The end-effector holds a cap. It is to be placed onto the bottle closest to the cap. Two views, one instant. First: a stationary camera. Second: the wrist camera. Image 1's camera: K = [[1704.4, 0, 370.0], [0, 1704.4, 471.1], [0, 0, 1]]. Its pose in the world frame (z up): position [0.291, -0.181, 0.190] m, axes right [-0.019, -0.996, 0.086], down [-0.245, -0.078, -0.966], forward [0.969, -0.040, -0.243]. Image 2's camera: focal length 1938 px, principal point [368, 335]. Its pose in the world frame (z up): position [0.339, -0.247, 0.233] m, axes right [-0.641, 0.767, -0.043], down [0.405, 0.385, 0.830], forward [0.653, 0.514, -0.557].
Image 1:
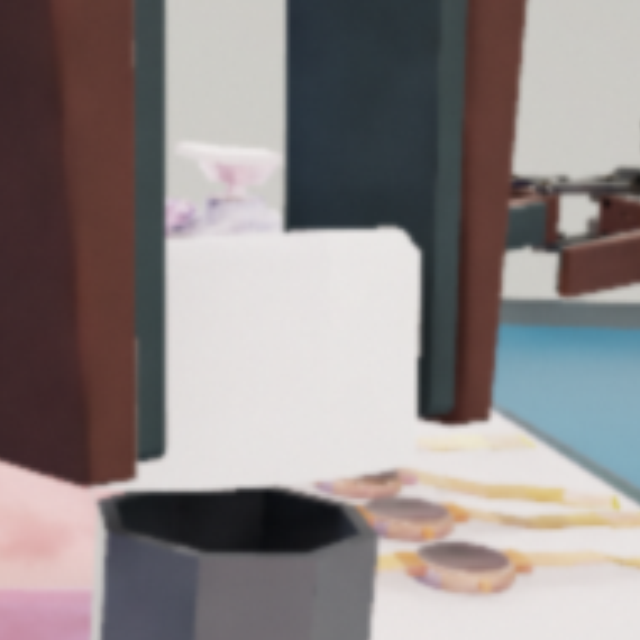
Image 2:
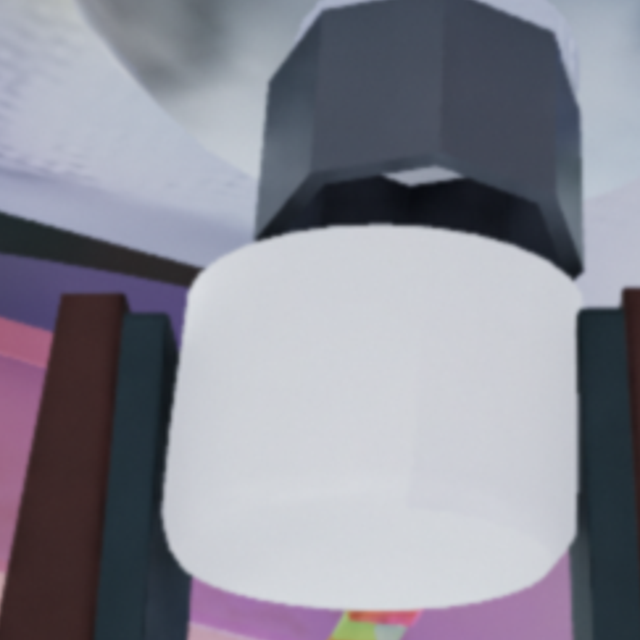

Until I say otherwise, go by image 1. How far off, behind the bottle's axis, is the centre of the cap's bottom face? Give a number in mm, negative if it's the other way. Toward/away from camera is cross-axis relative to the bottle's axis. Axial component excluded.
3.1
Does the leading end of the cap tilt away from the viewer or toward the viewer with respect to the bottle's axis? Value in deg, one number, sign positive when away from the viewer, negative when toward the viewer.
-8
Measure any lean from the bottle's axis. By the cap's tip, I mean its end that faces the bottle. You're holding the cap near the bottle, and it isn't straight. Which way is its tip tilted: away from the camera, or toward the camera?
toward
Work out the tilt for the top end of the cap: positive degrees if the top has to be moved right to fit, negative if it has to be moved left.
+8°
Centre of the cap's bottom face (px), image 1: [247, 467]
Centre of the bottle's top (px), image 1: [236, 518]
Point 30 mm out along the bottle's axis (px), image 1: [261, 145]
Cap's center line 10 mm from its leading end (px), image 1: [239, 347]
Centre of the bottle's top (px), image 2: [421, 256]
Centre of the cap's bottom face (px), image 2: [384, 311]
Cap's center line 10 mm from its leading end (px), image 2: [382, 443]
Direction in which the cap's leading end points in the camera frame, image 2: [0.02, -0.92, 0.39]
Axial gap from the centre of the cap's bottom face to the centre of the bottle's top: 3.5 mm
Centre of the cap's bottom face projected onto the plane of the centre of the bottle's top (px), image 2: [386, 271]
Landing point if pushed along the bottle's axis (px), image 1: [244, 508]
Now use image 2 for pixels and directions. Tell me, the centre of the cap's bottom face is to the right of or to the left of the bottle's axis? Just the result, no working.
Left
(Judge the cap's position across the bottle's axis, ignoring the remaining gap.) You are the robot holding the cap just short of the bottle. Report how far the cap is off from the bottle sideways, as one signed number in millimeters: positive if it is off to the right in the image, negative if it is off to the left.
-2.4 mm
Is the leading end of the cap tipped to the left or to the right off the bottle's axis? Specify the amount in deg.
1 deg left
